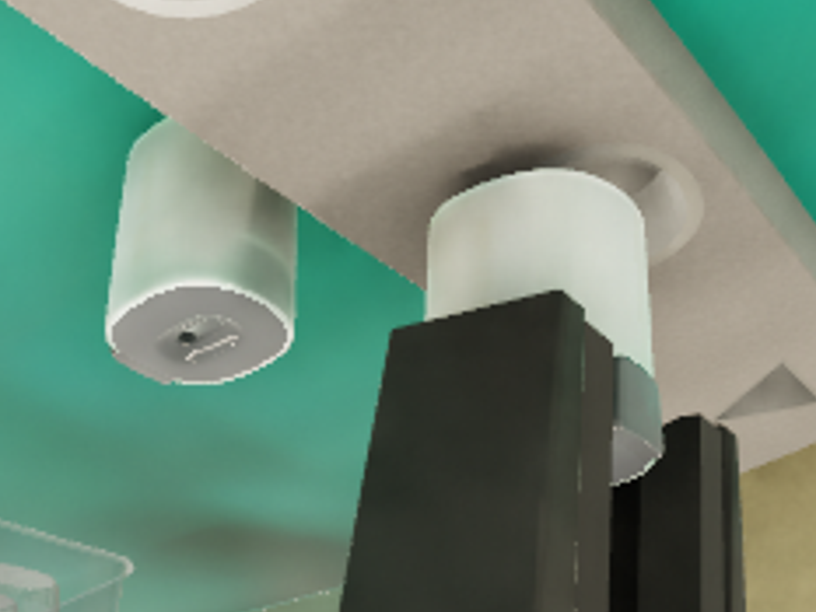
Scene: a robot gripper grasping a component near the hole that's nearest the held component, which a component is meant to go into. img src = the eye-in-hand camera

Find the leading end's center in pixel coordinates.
(536, 231)
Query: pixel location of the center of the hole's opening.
(583, 227)
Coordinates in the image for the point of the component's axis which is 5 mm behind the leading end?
(537, 261)
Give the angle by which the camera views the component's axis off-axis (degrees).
57°
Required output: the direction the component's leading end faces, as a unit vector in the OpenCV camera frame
[0.01, -0.83, 0.55]
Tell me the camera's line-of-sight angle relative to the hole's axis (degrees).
53°
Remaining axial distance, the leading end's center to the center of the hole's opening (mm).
4 mm
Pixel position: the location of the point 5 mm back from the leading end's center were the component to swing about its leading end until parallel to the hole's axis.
(541, 259)
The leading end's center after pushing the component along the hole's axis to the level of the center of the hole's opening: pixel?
(532, 206)
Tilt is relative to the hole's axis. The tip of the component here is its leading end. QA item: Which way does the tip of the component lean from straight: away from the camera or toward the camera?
The tip leans 4° toward the camera.
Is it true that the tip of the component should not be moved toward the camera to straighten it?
Yes
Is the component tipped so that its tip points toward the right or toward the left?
Its tip points toward the right.
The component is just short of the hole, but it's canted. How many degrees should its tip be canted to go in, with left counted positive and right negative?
+8°
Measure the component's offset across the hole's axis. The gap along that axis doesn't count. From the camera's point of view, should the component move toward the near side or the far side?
Toward the far side.
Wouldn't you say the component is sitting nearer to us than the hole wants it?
Yes
